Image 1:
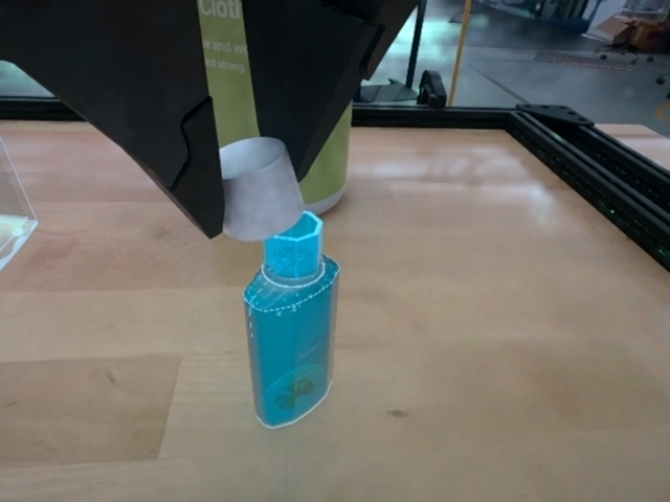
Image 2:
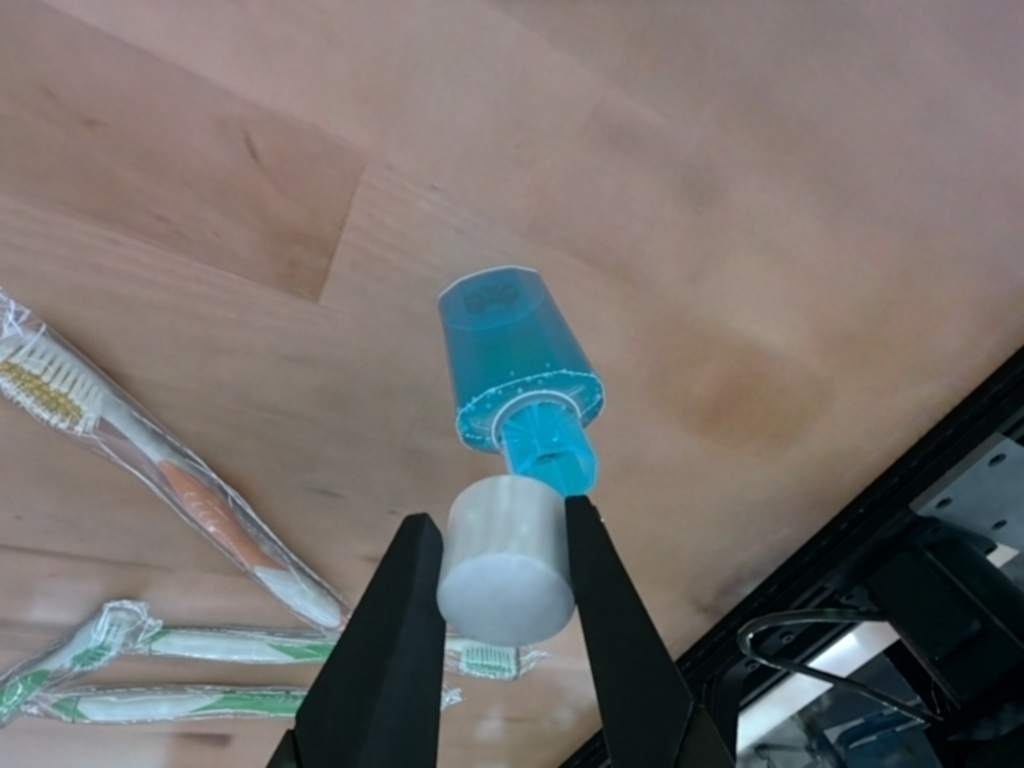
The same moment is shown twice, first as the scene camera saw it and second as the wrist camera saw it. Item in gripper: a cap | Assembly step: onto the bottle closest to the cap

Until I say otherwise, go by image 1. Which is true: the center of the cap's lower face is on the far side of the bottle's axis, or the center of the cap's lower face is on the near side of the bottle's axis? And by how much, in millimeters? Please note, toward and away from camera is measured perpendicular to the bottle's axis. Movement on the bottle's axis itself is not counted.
6.7 mm to the near side
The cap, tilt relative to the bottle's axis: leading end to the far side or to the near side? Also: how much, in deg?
1° to the far side
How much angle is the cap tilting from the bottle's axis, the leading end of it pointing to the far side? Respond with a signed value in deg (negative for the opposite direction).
1
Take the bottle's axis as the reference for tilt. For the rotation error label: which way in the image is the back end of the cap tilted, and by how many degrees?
Left, 14°
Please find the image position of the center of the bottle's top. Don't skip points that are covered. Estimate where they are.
(293, 224)
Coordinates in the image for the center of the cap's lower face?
(264, 215)
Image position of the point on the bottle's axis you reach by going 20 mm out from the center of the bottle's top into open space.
(292, 162)
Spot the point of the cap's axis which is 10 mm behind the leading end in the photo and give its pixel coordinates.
(253, 184)
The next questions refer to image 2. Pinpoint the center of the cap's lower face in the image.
(510, 522)
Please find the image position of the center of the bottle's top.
(555, 478)
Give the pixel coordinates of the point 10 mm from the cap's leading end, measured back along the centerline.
(508, 564)
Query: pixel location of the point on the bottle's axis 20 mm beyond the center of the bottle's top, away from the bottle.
(584, 562)
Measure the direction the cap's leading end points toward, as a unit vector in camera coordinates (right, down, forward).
[0.04, -0.49, 0.87]
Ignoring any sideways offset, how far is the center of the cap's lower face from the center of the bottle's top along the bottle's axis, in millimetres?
7.3 mm
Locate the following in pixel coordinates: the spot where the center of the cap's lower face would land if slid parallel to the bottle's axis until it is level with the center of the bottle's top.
(504, 494)
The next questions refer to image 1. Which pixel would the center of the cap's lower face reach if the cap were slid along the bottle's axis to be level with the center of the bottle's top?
(265, 237)
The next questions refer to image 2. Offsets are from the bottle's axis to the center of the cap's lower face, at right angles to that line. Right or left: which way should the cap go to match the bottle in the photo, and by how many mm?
Right, 10.6 mm
